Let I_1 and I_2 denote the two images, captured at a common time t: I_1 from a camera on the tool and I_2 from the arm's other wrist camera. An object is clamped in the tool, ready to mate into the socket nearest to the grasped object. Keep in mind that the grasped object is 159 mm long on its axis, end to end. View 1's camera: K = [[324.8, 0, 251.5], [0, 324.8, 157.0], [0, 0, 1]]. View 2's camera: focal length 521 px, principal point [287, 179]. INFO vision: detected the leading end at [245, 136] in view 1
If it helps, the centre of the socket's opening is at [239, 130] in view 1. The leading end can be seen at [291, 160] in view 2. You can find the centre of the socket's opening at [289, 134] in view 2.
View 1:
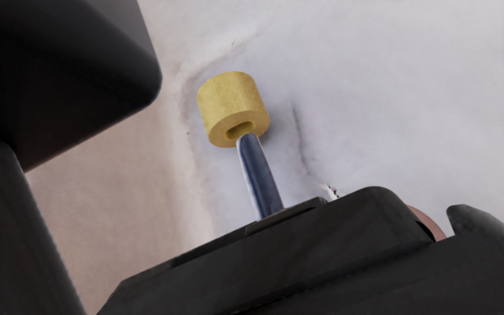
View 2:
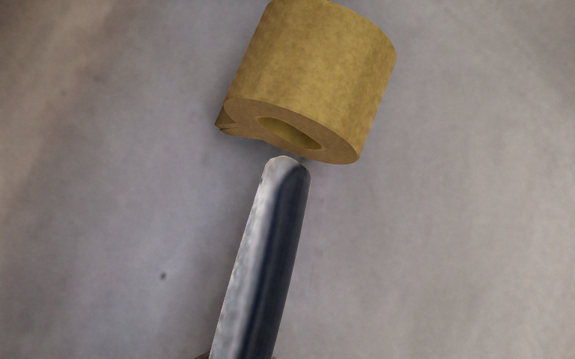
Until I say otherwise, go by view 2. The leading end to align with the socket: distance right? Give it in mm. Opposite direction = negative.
-3
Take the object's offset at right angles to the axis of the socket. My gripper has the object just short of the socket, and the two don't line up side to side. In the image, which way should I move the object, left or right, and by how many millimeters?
Left, 3 mm
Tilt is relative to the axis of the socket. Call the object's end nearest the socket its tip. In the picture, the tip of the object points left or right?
left
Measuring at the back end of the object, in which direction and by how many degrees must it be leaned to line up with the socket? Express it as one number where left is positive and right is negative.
+7°
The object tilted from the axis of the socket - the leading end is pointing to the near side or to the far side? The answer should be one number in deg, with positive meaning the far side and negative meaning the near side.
9
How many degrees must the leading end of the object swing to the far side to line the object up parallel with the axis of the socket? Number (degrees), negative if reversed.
-9
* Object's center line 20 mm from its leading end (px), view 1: [254, 164]
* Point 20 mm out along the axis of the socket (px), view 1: [250, 160]
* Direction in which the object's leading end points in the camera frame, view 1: [-0.25, -0.76, 0.59]
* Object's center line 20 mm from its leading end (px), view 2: [272, 235]
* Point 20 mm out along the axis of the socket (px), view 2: [259, 205]
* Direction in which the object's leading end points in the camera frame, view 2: [0.24, -0.91, 0.33]
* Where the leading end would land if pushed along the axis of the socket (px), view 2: [301, 138]
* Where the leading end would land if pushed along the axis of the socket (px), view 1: [242, 127]
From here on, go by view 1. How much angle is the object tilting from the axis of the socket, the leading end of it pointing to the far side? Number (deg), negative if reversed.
11
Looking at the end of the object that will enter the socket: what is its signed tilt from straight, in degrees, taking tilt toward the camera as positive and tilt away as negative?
-11°
